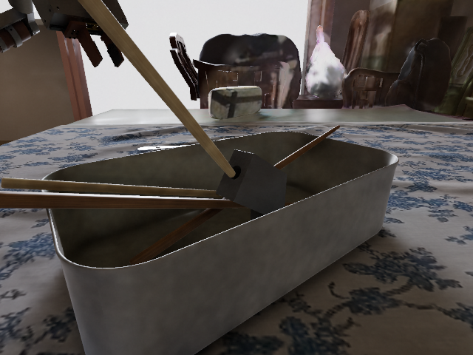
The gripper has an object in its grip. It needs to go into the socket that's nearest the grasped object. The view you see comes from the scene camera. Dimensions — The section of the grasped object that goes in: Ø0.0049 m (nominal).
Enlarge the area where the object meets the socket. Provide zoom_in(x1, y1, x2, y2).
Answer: zoom_in(170, 110, 270, 210)
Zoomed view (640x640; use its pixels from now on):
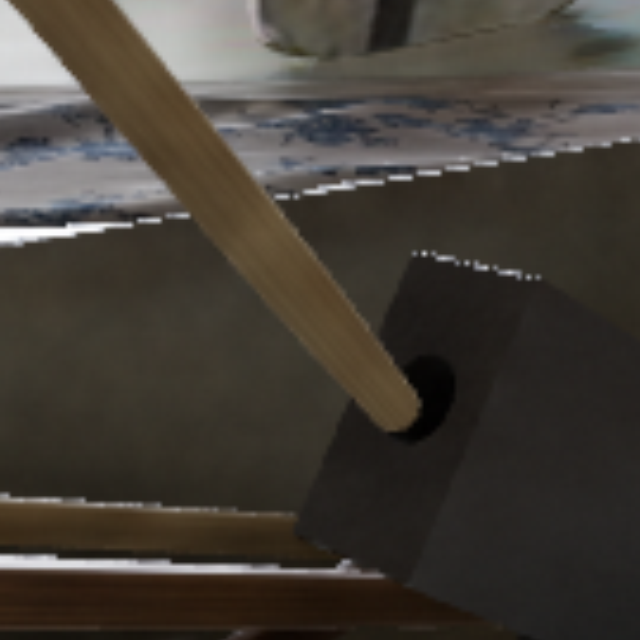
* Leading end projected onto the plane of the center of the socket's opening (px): (442, 436)
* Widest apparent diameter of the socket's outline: 96 px
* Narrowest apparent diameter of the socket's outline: 64 px

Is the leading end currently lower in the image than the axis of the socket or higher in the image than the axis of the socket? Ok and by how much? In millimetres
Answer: Lower, 2 mm
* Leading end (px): (402, 416)

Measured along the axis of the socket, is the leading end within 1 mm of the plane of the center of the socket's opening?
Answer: No

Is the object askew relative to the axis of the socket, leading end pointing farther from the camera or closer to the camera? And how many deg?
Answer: Farther, 3°

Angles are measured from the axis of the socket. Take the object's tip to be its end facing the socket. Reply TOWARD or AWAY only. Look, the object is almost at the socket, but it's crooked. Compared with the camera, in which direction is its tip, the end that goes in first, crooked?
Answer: AWAY

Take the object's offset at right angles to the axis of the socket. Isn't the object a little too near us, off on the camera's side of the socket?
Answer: Yes

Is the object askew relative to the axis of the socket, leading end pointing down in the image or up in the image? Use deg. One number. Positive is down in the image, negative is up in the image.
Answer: 17

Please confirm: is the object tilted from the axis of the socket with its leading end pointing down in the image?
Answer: Yes
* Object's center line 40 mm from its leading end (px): (107, 55)
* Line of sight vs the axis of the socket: 48°
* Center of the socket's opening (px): (418, 398)
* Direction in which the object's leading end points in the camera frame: [0.46, 0.57, 0.68]
